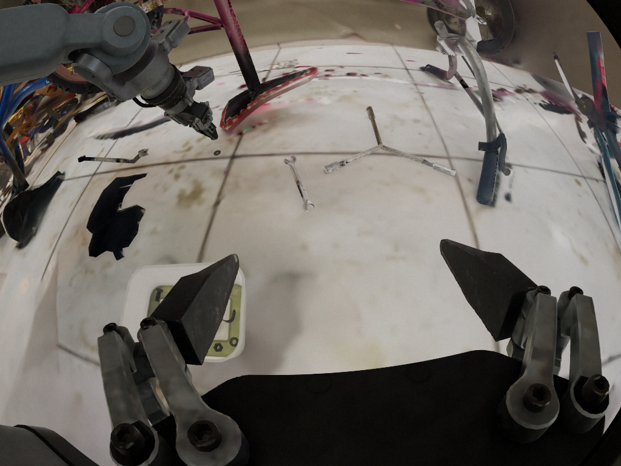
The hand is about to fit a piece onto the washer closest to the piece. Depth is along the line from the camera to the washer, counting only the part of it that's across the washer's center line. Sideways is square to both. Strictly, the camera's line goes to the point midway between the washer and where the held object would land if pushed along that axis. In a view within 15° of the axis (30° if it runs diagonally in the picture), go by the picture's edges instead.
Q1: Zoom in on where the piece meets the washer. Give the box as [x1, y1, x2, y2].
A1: [160, 90, 260, 190]
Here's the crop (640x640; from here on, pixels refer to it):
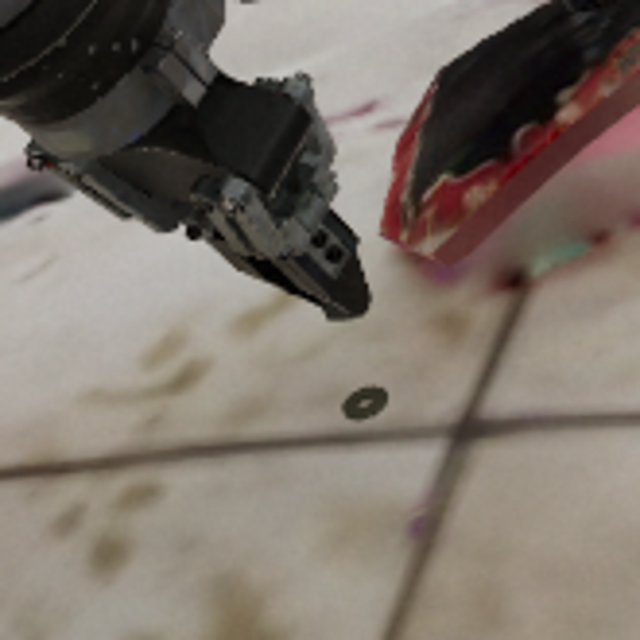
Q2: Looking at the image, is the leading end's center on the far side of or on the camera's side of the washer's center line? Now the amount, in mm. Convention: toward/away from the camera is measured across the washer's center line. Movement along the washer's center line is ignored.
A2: Can't tell exactly from this view: probably between 0.0 mm and 10.0 mm to the far side. A closer look or another angle would help.
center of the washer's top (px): (364, 400)
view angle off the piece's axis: 52 degrees
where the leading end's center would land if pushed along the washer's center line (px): (377, 385)
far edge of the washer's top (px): (359, 388)
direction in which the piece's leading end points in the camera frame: [-0.02, 0.49, 0.87]
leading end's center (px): (346, 307)
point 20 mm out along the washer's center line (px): (345, 355)
